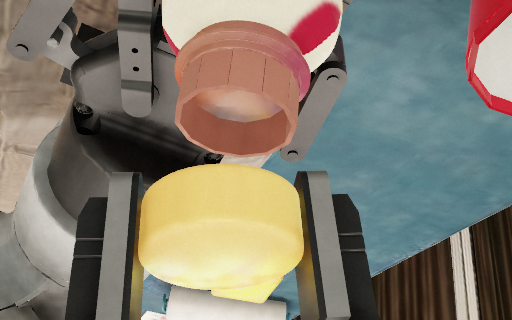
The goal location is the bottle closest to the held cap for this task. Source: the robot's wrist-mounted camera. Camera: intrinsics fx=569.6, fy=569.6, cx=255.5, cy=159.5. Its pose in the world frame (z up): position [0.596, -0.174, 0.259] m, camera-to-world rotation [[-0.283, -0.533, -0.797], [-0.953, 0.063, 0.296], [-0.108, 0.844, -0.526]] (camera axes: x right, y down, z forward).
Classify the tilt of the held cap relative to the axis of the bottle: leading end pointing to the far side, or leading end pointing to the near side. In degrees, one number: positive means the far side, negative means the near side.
2
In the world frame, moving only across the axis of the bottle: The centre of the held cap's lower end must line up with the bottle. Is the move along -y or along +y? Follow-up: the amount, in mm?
-y, 0.1 mm
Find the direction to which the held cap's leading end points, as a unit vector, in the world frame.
[0.03, 0.16, -0.99]
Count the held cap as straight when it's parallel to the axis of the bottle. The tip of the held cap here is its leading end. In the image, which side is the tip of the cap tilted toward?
Left
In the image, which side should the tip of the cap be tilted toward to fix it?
Right
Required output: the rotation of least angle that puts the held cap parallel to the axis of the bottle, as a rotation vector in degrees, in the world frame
[-9, 2, 0]
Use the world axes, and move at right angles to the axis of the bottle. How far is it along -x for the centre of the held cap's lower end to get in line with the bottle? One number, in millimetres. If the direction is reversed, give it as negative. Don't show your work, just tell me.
0.4
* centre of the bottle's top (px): (234, 125)
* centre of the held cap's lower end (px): (222, 200)
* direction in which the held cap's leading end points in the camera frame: [-0.06, -0.84, 0.55]
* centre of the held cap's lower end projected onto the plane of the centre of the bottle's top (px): (234, 124)
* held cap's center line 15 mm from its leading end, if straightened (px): (213, 256)
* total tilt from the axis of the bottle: 9°
